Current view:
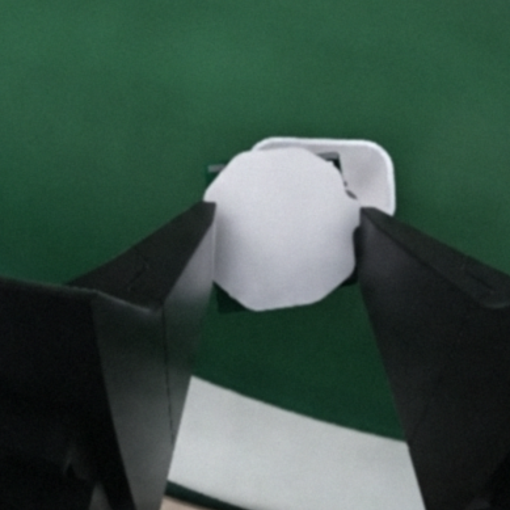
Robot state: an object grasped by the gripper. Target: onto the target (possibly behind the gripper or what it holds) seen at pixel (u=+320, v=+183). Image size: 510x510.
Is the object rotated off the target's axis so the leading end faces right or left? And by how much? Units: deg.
6.7° left
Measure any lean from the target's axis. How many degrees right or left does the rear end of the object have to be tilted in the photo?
6.7° left.
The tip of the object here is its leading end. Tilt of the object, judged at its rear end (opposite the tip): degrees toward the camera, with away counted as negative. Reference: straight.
4.6°
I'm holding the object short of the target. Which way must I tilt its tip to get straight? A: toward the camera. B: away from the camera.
A
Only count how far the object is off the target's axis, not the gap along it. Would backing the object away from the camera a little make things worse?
No
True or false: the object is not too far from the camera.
True
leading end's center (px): (280, 229)
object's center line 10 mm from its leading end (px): (286, 225)
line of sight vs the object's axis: 9.5°
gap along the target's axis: 7 mm
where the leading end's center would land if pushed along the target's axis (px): (279, 235)
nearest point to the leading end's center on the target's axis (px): (324, 174)
